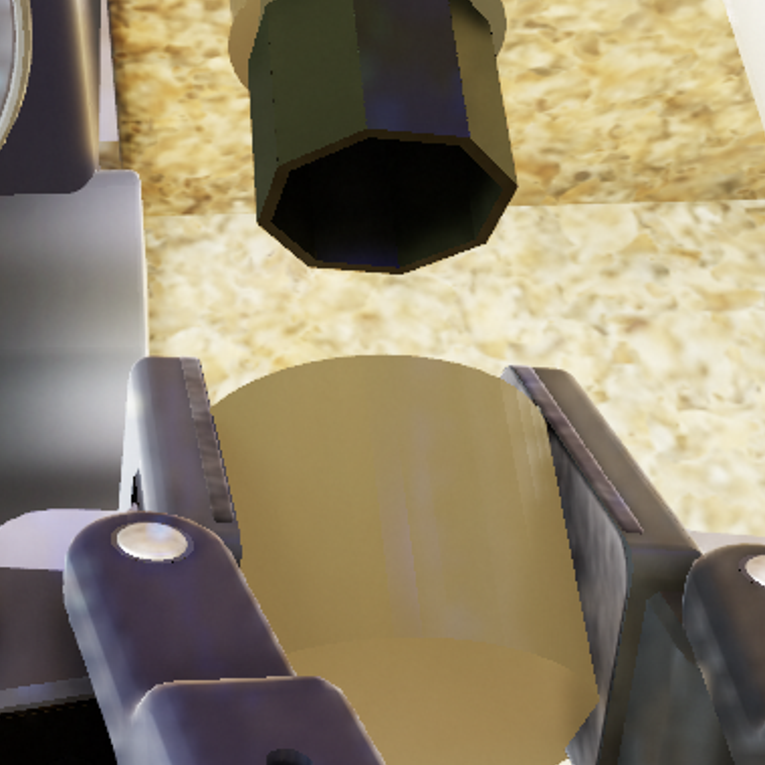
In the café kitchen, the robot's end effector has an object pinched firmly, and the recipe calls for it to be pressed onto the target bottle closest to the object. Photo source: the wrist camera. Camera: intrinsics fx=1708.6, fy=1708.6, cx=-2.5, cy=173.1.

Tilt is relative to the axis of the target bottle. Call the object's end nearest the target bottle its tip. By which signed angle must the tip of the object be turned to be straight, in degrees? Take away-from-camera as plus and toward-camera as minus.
-4°

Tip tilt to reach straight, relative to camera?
4° toward the camera.

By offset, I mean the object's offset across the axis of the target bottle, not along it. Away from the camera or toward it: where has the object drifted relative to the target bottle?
Toward it

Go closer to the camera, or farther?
Farther.

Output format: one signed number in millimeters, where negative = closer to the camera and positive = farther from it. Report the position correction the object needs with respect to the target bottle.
7

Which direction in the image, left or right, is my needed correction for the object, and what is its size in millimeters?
Right, 4 mm

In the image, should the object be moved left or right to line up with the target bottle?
Right

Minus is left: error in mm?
-4 mm
